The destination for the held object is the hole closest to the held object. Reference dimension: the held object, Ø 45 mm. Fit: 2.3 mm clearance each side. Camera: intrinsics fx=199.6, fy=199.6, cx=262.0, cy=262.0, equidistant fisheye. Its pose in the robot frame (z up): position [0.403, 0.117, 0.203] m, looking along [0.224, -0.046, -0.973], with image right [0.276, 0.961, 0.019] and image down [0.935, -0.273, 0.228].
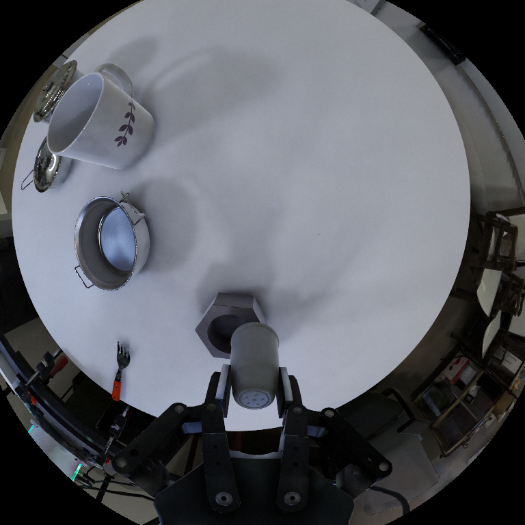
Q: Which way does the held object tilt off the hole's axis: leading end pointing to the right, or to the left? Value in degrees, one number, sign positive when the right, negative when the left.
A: 0

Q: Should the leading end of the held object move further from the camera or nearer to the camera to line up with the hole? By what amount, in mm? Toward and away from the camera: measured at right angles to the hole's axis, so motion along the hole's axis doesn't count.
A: further, 6 mm

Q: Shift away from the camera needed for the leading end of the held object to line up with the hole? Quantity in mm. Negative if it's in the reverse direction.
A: 6

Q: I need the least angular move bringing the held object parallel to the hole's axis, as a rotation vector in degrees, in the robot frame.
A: [1, 1, 0]

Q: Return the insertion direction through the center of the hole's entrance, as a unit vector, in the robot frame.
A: [0.00, 0.00, -1.00]

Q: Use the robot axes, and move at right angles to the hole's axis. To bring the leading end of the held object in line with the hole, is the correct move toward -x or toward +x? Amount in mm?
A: -x, 4 mm

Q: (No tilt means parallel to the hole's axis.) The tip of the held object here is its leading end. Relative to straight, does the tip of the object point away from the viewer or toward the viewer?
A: away

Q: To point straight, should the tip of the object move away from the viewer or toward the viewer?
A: toward

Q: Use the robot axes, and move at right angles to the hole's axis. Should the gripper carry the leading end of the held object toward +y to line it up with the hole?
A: no

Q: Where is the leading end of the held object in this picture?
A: [254, 341]

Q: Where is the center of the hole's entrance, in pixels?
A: [231, 335]

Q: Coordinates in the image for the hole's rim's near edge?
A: [233, 314]

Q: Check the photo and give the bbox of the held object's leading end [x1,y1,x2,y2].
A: [231, 321, 278, 359]

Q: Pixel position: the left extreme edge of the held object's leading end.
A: [231, 338]

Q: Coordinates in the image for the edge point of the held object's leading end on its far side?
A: [252, 359]

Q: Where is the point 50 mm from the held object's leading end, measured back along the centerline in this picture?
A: [254, 378]

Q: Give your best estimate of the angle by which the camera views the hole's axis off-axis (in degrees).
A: 35°

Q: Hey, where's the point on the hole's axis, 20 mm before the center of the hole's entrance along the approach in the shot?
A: [228, 347]

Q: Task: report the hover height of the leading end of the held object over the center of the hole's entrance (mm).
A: 14 mm

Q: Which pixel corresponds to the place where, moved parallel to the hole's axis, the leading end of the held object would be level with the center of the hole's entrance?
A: [255, 333]

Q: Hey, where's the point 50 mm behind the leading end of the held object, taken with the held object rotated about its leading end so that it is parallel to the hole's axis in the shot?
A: [254, 379]
